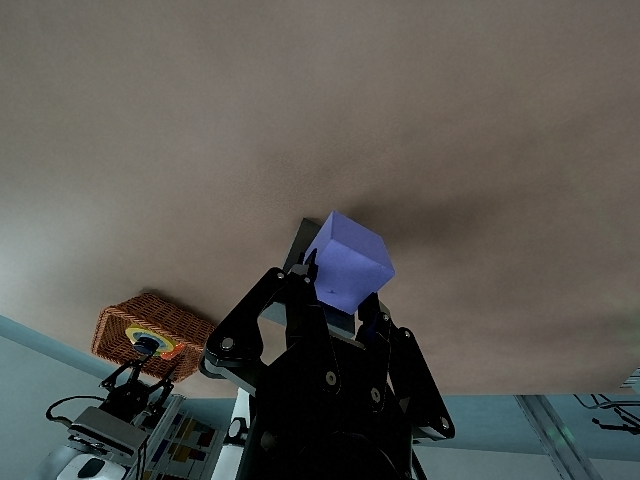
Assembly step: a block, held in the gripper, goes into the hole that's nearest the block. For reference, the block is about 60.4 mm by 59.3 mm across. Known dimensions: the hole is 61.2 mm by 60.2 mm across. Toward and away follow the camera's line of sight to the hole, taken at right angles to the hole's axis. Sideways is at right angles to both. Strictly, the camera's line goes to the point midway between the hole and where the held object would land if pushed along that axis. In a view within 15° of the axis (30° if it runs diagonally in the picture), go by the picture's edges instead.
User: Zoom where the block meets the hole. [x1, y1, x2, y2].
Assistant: [250, 210, 390, 350]
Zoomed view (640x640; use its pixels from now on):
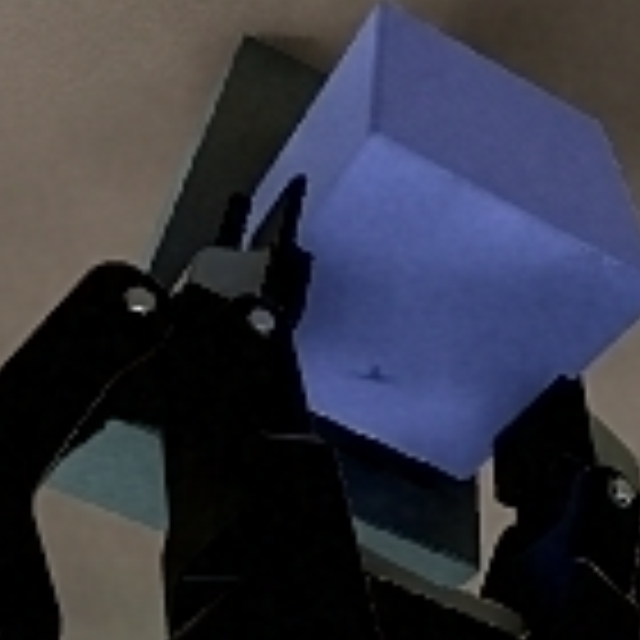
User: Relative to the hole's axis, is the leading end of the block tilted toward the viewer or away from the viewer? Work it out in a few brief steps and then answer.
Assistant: If it were straight, the block would be seen about 48° from end-on
It's seen about 52° from end-on
Its tail end leans 52 - 48 = 4° away from the viewer, so its leading end points toward the viewer
=> Toward
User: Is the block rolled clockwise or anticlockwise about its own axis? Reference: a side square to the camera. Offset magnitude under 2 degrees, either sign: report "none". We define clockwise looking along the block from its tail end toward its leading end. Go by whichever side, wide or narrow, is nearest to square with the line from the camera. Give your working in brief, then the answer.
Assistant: Across its leading end, its midline runs from (233, 269) to (458, 378)
Square to the camera, that would run from (250, 241) to (452, 413)
So it's rolled about 23° anticlockwise
=> Anticlockwise
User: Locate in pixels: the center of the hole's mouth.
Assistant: (324, 326)
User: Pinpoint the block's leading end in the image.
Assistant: (349, 325)
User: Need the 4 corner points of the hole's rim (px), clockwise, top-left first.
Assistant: (232, 190), (437, 288), (435, 492), (170, 378)
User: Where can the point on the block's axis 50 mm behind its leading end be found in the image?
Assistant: (473, 172)
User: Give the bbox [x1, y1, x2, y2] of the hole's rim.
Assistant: [170, 190, 437, 492]
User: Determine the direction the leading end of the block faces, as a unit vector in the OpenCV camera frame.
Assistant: [-0.49, 0.73, 0.48]
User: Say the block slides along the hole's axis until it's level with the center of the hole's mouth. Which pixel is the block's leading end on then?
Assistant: (340, 335)
